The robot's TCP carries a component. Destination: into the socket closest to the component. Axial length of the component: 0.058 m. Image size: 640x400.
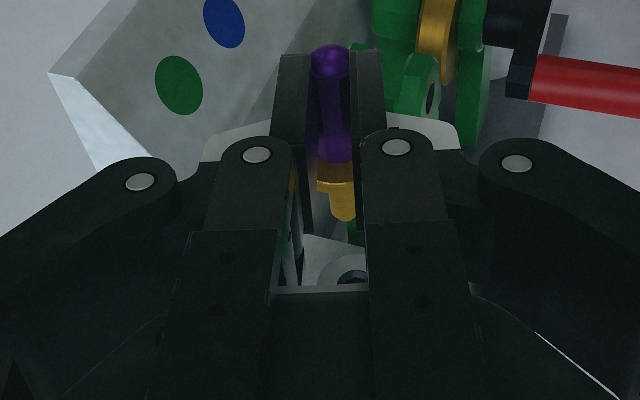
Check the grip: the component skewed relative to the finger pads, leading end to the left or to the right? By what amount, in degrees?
right, 1°
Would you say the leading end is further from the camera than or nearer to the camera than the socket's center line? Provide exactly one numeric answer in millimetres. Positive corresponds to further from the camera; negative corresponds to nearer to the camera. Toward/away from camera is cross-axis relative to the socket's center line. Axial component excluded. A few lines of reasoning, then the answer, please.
Leading end at [346, 214], socket at [355, 286]
Gap along the axis ≈ 43.1 mm
Pushed straight in, it lands at [355, 296]
Its miss has a component of 10.8 px nearer to the camera
Scale that way ≈ 2.65 px/mm
Offset = 10.8 / 2.65 = 4.1 mm
Answer: -4.1
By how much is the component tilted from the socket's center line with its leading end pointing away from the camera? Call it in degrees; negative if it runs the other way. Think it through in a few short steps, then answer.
Leading end at [346, 214]
50 mm back along its center line: [332, 78]
If it were straight, that would be at [330, 76]
The difference has a component of 2.6 px nearer to the camera
At about 3.02 px/mm, that's 2.6 / 3.02 = 0.9 mm
Its upper end leans asin(0.9 / 50) = 1° that way, so its leading end points further from the camera
Answer: 1
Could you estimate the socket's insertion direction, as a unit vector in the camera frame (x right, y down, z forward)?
[0.10, 0.63, 0.77]
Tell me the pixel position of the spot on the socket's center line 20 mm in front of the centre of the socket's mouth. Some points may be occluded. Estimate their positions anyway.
[351, 250]
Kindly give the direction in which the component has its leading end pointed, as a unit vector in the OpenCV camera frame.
[0.09, 0.61, 0.78]
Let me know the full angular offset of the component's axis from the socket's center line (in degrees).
1°
